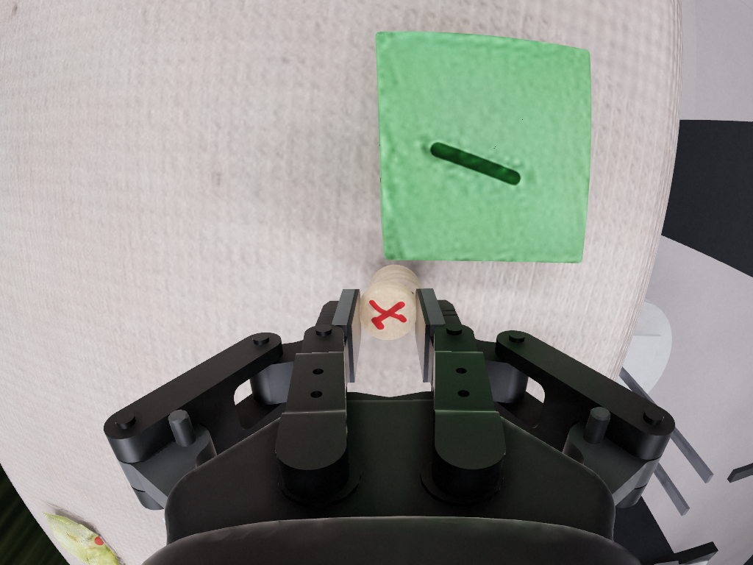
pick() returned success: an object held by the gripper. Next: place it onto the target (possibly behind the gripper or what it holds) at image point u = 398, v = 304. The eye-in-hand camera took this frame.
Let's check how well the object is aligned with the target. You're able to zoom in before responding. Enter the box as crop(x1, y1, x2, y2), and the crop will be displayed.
crop(320, 240, 440, 360)
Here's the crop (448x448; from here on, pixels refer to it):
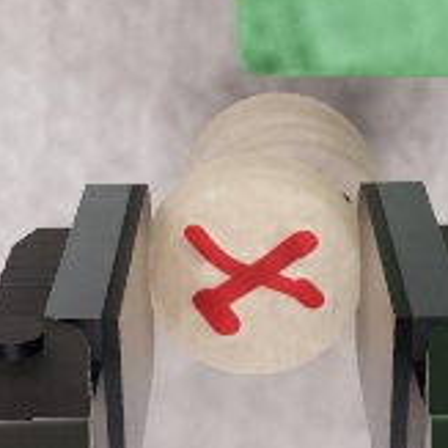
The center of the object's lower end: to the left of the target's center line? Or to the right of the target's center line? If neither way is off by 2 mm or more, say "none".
left
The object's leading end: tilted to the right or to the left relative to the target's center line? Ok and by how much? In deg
right, 0.1°
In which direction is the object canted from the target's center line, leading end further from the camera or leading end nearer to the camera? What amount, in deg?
further, 0.6°
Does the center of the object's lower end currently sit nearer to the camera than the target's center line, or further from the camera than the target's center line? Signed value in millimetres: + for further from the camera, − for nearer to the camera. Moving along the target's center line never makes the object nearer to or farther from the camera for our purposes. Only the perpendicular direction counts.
-1.9
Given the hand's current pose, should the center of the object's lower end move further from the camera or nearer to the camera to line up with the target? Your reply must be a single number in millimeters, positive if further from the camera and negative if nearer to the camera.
1.9
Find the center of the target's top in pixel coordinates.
(292, 239)
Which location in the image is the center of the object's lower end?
(254, 246)
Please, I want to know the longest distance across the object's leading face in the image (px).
206 px
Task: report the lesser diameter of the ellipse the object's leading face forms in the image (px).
189 px
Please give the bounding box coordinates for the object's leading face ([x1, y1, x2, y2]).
[151, 148, 357, 339]
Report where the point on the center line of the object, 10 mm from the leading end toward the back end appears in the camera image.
(254, 282)
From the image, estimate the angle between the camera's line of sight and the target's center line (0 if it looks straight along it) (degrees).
23.1°
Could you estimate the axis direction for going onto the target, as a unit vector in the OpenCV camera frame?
[0.02, -0.34, 0.94]
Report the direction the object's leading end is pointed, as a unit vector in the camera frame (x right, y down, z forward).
[0.02, -0.33, 0.94]
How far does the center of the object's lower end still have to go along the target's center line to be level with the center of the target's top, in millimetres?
5.9 mm
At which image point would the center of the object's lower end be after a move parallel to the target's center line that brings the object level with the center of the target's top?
(254, 226)
